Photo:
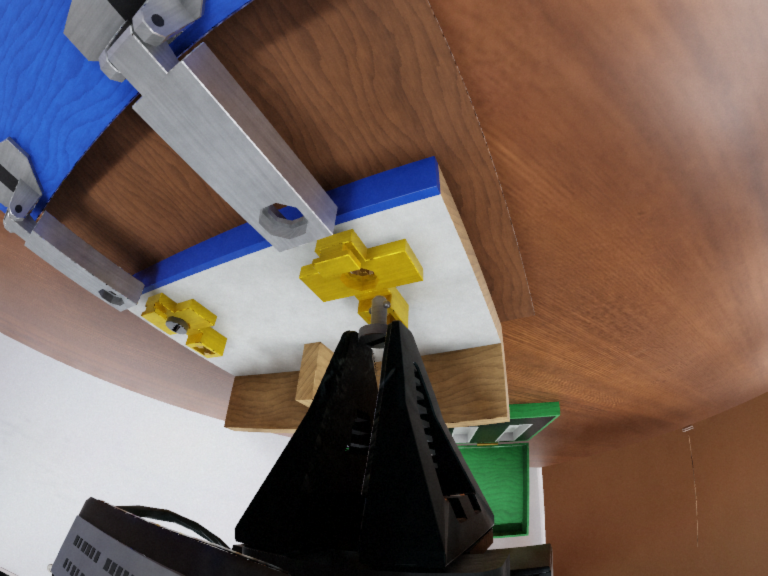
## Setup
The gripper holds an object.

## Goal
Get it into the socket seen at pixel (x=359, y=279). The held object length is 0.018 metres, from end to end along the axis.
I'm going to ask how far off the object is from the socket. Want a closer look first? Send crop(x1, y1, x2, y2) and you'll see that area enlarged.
crop(320, 230, 460, 370)
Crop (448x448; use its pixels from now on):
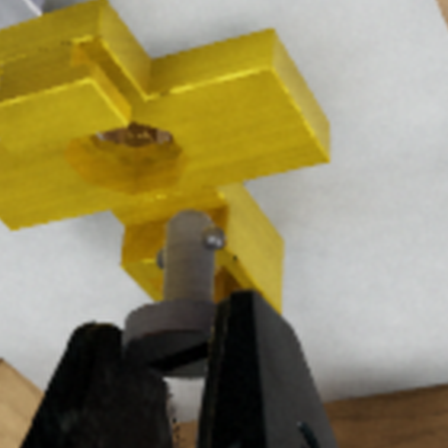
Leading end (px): (191, 216)
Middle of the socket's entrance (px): (126, 158)
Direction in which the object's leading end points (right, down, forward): [0.03, -0.86, 0.51]
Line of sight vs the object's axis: 60.9°
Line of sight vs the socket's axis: 54.3°
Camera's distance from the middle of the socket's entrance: 15.1 cm
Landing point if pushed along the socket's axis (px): (196, 150)
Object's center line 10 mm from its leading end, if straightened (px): (185, 288)
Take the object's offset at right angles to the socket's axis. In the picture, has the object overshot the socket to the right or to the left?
It has overshot to the right.
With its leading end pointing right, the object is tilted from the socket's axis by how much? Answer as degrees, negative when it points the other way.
-1.9
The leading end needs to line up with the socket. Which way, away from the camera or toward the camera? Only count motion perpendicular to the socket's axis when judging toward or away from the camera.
Away
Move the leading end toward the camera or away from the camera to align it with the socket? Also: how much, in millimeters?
3.3 mm away
